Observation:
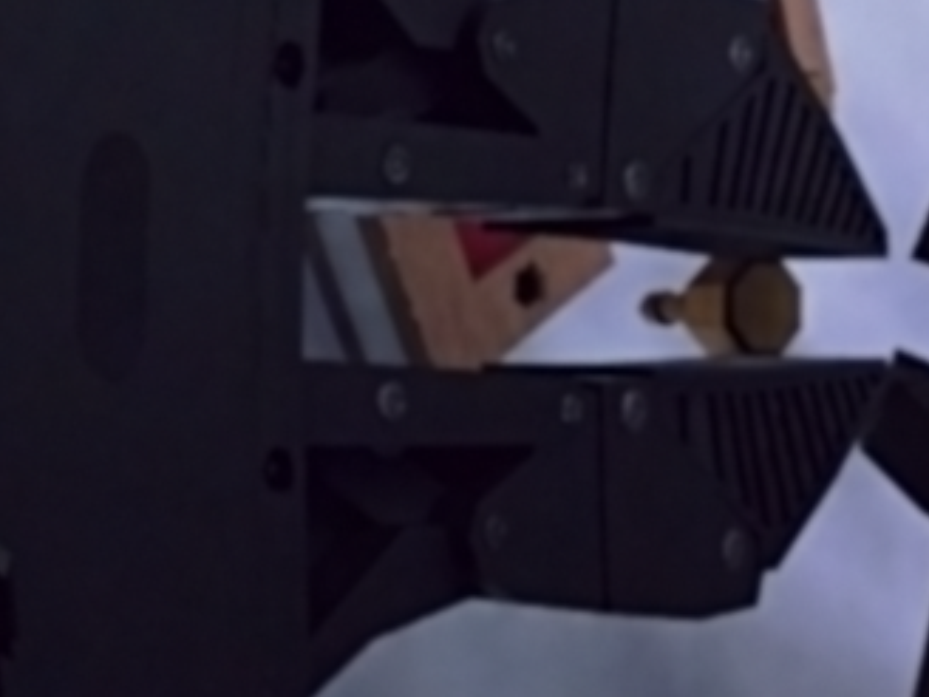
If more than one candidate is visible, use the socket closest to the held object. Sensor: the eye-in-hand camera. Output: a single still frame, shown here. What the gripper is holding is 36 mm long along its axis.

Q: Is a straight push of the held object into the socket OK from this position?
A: No. Tilt the held object's tail end 19° farther from the camera, pivoting on its leading end. Shift the held object 2.9 mm up in the image and 2.8 mm farther from the camera. Then guide it straight in.

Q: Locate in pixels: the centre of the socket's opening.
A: [530, 288]

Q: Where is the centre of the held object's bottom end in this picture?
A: [643, 308]

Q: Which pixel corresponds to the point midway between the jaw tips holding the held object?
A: [803, 307]

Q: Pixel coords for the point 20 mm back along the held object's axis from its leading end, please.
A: [707, 307]

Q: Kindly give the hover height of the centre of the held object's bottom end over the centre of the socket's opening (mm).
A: 30.0

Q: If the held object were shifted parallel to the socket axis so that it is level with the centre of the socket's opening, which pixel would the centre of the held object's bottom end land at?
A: [520, 304]

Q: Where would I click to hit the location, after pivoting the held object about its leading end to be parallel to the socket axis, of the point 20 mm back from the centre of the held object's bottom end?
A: [737, 311]
